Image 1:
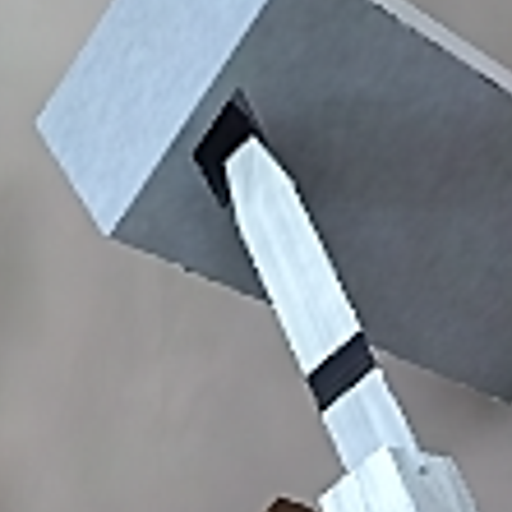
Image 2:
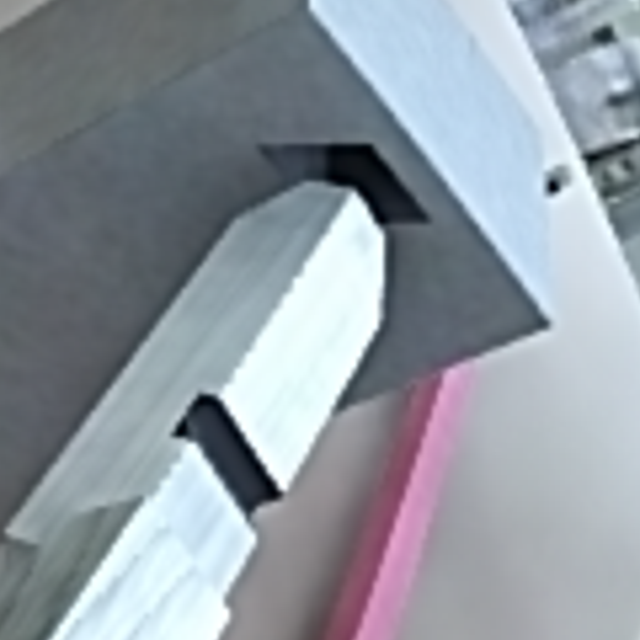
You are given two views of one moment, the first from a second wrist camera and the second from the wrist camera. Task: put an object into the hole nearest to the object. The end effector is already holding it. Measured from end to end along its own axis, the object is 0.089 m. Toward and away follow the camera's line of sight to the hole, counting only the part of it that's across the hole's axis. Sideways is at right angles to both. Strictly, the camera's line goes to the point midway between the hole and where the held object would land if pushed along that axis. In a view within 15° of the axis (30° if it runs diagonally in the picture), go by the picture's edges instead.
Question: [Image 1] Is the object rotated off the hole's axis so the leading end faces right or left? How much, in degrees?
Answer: right, 11°
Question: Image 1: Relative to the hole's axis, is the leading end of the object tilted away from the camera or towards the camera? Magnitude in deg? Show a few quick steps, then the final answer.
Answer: Leading end at [242, 158]
50 mm back along its center line: [373, 443]
If it were straight, that would be at [402, 356]
The difference has a component of 64.4 px away from the camera
At about 5.39 px/mm, that's 64.4 / 5.39 = 11.9 mm
Its tail end leans asin(11.9 / 50) = 14° that way, so its leading end points towards the camera
Final answer: towards, 14°
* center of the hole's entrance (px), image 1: [231, 149]
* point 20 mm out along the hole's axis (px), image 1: [286, 219]
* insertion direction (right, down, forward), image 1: [-0.46, -0.57, 0.68]
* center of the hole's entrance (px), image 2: [346, 184]
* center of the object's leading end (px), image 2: [346, 209]
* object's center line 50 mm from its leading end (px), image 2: [142, 525]
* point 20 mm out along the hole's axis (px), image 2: [337, 319]
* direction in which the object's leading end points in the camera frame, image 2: [0.49, -0.63, 0.61]
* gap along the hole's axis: 3.4 mm
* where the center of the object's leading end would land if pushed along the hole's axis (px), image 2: [348, 188]
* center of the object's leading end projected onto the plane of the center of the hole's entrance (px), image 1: [233, 147]
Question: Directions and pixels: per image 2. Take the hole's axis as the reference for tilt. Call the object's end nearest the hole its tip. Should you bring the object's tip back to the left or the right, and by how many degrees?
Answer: The left, 16°
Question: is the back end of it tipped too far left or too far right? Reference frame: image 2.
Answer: left
